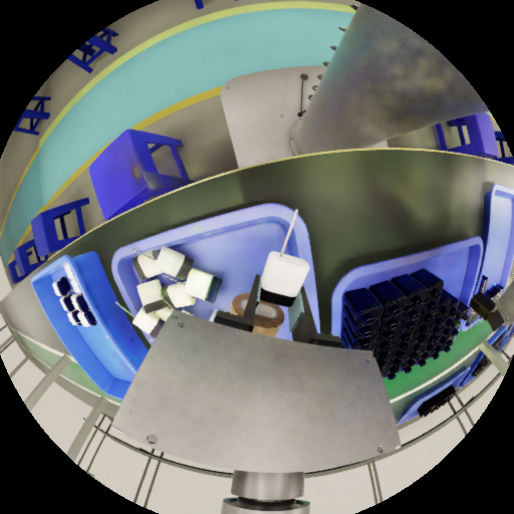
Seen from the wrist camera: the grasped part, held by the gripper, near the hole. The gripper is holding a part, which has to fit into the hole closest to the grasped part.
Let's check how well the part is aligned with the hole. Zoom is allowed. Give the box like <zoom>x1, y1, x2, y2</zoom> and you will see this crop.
<zoom>190, 170, 410, 390</zoom>
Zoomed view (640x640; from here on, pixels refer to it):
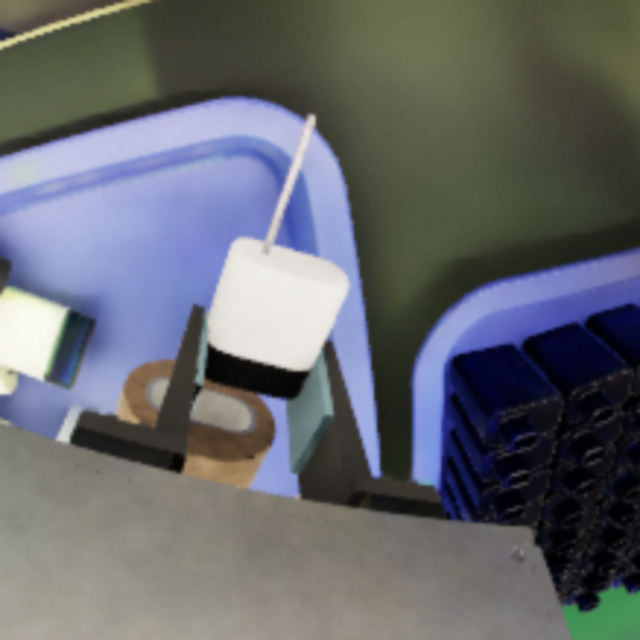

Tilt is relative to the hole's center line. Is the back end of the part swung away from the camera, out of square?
No

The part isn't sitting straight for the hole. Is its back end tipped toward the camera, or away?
Toward

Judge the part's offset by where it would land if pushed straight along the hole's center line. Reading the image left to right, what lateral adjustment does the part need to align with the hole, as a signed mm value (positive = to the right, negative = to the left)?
-11.4 mm

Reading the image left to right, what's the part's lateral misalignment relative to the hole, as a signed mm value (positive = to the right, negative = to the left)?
+11.4 mm

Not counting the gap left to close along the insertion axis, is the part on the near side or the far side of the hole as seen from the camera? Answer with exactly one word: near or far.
near

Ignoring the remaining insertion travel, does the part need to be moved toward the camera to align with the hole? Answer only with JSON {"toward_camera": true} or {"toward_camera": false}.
{"toward_camera": false}

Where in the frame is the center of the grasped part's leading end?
(247, 374)

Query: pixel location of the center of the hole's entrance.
(201, 405)

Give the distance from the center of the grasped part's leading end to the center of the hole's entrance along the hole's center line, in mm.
25.8 mm

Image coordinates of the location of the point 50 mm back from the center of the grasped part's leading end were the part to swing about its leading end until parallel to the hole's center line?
(300, 247)

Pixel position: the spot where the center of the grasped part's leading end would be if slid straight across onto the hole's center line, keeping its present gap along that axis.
(223, 351)

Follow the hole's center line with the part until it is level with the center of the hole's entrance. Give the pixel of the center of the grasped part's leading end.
(223, 429)
